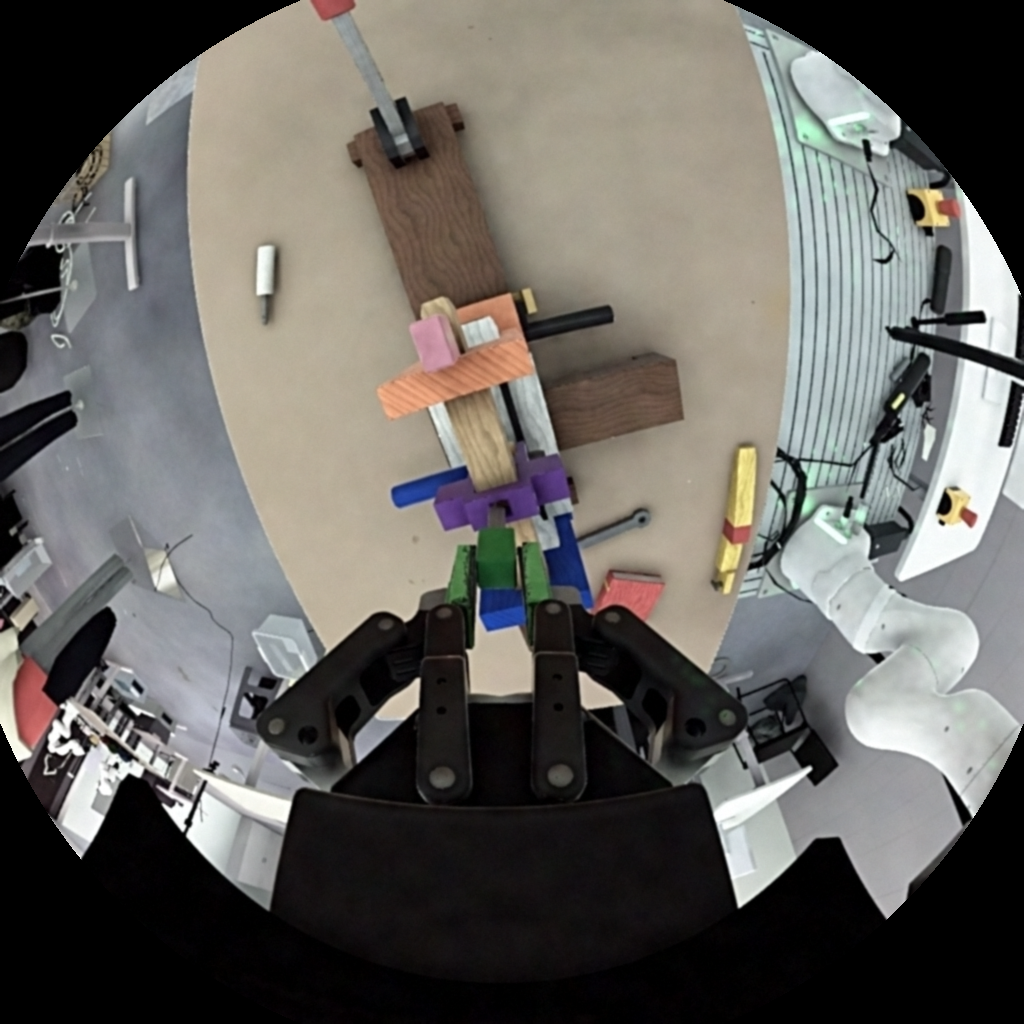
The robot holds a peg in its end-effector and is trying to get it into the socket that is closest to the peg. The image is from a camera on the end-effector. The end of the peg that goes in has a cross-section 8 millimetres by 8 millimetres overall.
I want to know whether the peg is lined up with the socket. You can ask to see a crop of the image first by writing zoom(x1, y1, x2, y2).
zoom(450, 470, 550, 570)
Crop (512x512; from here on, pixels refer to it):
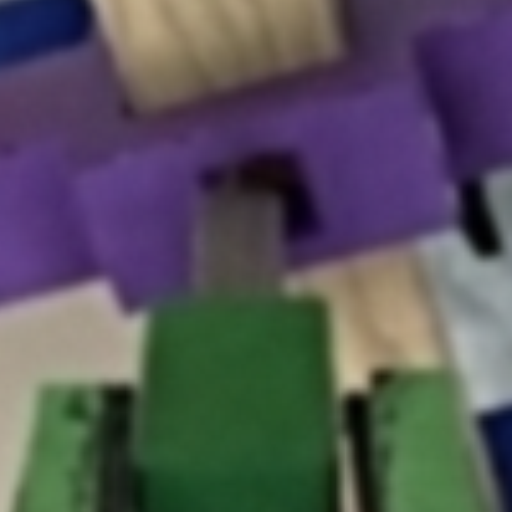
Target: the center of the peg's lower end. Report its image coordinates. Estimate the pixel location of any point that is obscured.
[241, 206]
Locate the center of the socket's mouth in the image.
[263, 201]
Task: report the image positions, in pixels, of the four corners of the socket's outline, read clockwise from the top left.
[203, 174], [294, 149], [321, 228], [233, 252]
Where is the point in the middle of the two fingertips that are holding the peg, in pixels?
[242, 472]
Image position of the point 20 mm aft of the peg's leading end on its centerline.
[241, 316]
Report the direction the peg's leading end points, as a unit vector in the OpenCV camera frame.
[-0.03, -0.50, 0.87]
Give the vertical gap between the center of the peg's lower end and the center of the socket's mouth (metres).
0.001
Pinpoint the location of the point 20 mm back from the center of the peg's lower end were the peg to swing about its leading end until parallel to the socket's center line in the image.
[239, 316]
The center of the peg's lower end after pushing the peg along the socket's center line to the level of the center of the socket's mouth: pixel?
[242, 201]
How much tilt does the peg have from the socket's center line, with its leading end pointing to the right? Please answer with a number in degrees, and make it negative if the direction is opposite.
0
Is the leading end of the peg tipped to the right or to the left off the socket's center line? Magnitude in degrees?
0 degrees
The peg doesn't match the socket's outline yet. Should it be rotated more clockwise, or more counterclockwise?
It should be rotated more counterclockwise.
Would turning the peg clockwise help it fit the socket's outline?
No.
